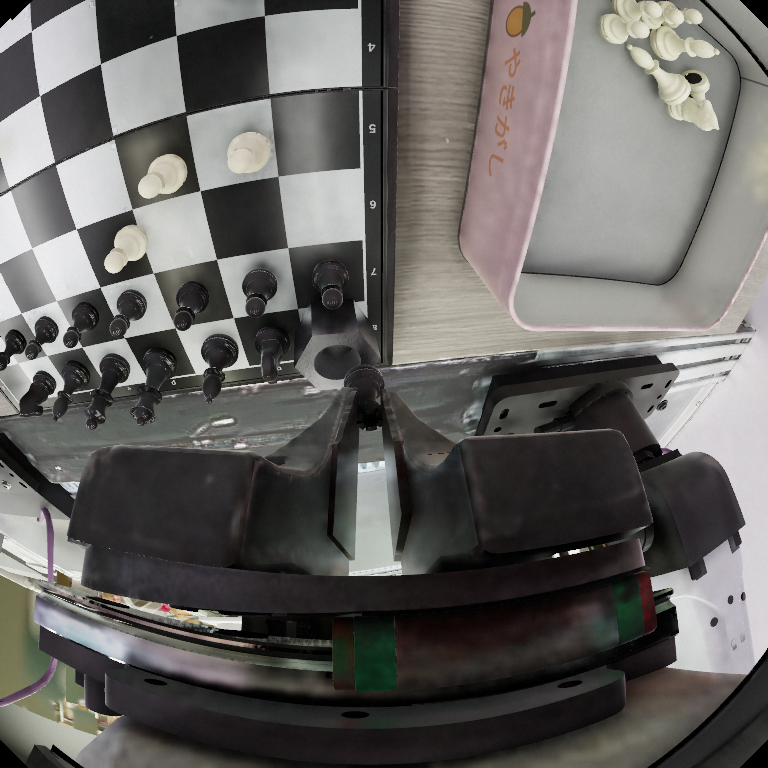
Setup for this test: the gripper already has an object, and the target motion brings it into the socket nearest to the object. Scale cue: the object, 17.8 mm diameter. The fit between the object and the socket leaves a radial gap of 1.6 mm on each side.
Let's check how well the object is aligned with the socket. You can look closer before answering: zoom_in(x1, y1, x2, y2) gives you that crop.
zoom_in(250, 290, 430, 470)
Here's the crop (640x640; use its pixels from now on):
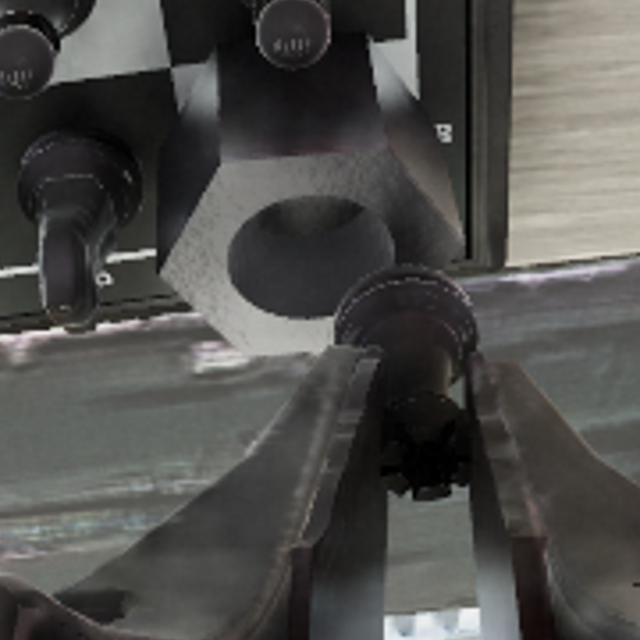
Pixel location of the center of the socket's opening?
(310,260)
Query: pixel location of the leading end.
(403,321)
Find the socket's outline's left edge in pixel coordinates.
(227,272)
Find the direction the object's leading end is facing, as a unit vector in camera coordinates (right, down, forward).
[-0.15, -0.58, 0.80]
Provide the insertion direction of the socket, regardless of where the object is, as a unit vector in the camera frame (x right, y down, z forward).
[-0.17, -0.72, 0.68]
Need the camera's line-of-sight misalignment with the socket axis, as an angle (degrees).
43°
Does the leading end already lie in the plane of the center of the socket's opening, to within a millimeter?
No
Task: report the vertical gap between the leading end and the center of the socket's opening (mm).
6.9 mm
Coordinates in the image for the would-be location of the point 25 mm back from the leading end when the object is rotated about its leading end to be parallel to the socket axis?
(432,479)
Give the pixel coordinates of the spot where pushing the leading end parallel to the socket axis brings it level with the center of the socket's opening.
(396,282)
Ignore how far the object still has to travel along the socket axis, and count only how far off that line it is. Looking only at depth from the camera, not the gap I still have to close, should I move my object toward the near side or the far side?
Toward the near side.
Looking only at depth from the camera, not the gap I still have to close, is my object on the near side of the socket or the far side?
It's on the far side.
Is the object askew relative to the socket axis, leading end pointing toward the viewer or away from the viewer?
Away
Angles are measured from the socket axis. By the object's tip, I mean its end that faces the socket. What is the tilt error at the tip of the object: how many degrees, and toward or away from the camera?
11° away from the camera
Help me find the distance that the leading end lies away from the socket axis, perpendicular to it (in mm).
12.0 mm
